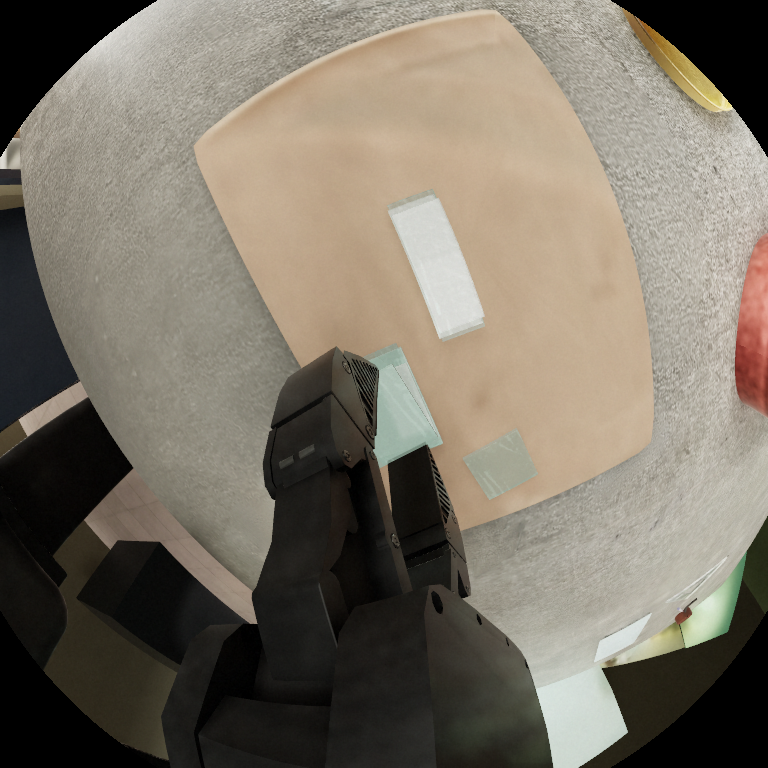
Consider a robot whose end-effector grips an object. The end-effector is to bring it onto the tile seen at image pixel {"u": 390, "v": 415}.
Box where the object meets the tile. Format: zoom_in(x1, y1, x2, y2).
zoom_in(270, 310, 470, 510)
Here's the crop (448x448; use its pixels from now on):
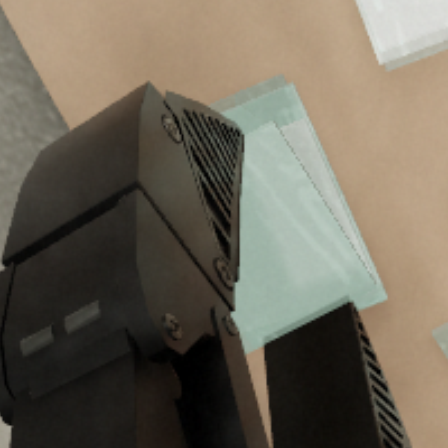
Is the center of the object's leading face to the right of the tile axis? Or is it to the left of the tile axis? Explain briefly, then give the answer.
Leading end at (253, 246), tile at (269, 237)
Gap along the axis ≈ 14.3 mm
Pushed straight on, it lands at (255, 221)
Its miss has a component of 15.5 px left
Scale that way ≈ 3.62 px/mm
Offset = 15.5 / 3.62 = 4.3 mm
So: left
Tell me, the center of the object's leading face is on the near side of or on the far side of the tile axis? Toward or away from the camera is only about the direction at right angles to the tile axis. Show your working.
Leading end at (253, 246), tile at (269, 237)
Gap along the axis ≈ 14.3 mm
Pushed straight on, it lands at (255, 221)
Its miss has a component of 14.7 px to the near side
Scale that way ≈ 3.2 px/mm
Offset = 14.7 / 3.2 = 4.6 mm
So: near side
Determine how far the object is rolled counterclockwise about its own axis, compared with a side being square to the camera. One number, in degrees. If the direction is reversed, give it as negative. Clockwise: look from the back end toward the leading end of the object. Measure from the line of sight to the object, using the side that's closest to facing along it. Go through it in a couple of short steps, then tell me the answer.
Across its leading end, its midline runs from (182, 284) to (328, 205)
Square to the camera, that would run from (167, 249) to (338, 243)
So it's rolled about 30° counterclockwise
So: 30
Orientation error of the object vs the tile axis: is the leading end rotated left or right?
left
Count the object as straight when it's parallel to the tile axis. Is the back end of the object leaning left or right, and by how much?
Right, 3°
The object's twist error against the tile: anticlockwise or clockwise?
The twist error is anticlockwise.
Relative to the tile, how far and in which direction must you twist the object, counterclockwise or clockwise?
Twist it 7° clockwise.
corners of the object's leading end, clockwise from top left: (123, 207), (273, 119), (375, 281), (235, 352)
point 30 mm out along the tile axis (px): (267, 296)
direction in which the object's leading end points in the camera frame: [-0.02, -0.38, 0.93]
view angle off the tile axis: 28°
